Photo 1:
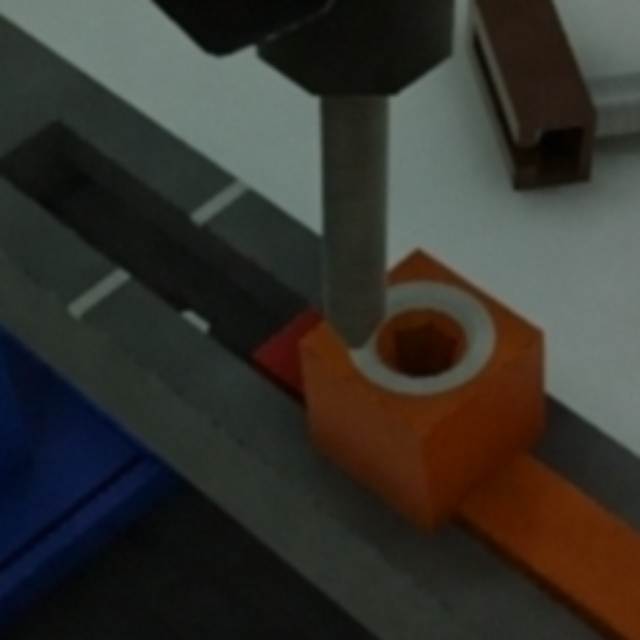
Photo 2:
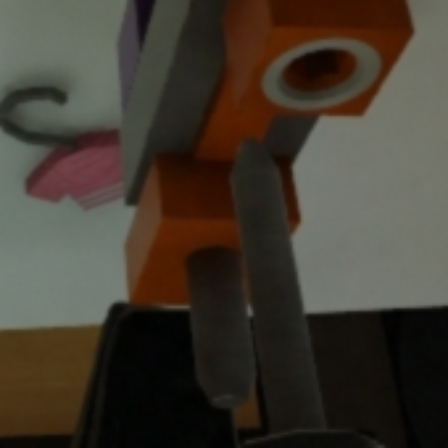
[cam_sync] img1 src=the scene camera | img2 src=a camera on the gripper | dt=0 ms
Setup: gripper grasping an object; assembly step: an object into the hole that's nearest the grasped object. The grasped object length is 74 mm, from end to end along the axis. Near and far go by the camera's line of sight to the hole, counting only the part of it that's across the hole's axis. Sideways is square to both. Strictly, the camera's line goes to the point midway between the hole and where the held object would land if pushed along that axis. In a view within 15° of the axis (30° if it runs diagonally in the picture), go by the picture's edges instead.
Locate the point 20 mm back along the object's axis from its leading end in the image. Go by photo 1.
[354, 202]
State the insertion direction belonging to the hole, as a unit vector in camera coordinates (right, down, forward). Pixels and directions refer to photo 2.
[0.01, -0.87, 0.49]
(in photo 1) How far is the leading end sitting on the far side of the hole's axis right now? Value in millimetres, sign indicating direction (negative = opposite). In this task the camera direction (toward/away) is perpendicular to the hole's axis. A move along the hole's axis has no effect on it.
-8.1
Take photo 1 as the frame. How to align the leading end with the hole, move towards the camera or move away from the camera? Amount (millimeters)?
8.1 mm away
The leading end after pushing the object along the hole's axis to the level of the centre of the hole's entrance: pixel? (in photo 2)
[239, 81]
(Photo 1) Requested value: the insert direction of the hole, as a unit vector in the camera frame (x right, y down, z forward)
[0.13, 0.68, 0.72]
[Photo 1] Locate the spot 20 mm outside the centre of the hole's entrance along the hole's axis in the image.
[411, 201]
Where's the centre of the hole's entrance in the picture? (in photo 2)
[320, 75]
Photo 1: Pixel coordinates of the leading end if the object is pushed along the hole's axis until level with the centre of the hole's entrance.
[361, 403]
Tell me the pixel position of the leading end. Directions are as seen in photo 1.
[355, 343]
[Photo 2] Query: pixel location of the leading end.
[248, 140]
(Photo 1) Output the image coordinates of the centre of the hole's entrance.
[420, 336]
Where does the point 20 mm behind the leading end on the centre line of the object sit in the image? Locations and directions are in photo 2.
[272, 282]
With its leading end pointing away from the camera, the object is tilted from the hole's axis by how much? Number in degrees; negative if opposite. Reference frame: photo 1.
1
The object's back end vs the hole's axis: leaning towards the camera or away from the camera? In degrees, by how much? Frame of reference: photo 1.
1 degree towards
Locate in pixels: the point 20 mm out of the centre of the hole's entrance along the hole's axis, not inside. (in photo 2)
[346, 205]
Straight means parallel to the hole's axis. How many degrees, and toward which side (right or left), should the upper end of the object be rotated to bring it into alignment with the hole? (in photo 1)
4° to the left
